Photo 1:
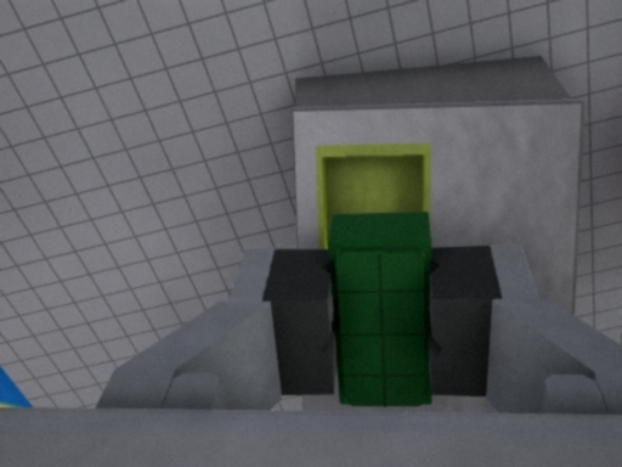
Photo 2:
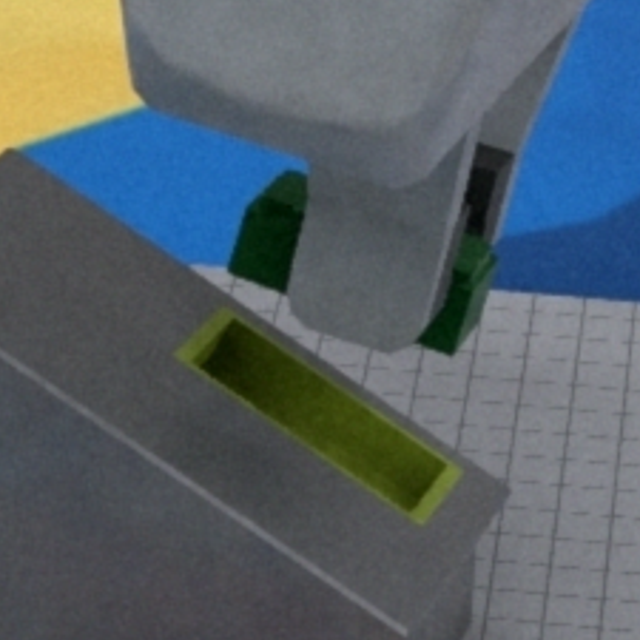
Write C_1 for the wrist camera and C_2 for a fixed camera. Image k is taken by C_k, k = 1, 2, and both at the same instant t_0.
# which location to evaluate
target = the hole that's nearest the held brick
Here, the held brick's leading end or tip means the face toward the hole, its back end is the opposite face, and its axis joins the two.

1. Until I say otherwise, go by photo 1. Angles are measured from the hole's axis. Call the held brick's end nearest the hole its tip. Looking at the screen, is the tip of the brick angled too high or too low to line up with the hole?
Too high
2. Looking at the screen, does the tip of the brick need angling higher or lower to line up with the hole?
Lower
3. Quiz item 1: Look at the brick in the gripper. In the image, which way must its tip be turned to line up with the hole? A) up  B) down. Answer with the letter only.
B
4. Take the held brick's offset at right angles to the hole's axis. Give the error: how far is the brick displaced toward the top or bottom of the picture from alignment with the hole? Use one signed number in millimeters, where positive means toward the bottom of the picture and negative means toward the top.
+4.6 mm
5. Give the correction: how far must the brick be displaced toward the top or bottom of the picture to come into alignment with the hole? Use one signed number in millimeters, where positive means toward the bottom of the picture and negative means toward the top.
-4.6 mm
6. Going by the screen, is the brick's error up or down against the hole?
The error is down on the screen.
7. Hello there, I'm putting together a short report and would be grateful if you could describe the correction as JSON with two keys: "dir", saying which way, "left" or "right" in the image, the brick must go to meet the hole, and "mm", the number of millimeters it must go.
{"dir": "left", "mm": 1.8}
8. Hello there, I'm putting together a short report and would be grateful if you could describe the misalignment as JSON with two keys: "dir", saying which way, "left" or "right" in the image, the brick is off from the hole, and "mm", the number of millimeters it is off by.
{"dir": "right", "mm": 1.8}
